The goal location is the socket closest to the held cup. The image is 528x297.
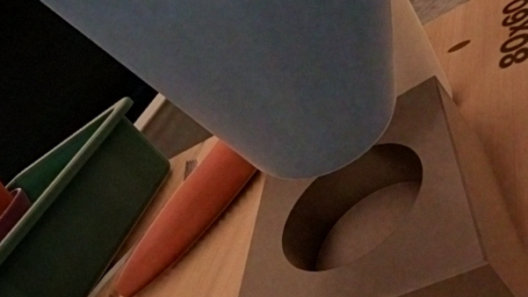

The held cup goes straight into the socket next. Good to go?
No. Swing the held cup's back end 8 deg left and 16 deg to the far side, pivoting on its lower end. Shift the held cup 9.3 mm left and 8.0 mm to the far side. Then push it straight in.

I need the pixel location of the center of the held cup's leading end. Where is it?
(319, 122)

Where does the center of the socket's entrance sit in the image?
(346, 203)

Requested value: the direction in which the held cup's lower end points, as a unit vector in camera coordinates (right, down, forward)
[0.46, 0.64, 0.61]

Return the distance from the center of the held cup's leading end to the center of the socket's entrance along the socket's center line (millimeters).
29.9 mm

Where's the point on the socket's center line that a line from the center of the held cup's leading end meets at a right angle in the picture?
(287, 135)

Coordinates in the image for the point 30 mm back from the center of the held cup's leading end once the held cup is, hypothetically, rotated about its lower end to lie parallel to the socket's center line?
(248, 37)

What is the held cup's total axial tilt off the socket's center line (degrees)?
18 deg
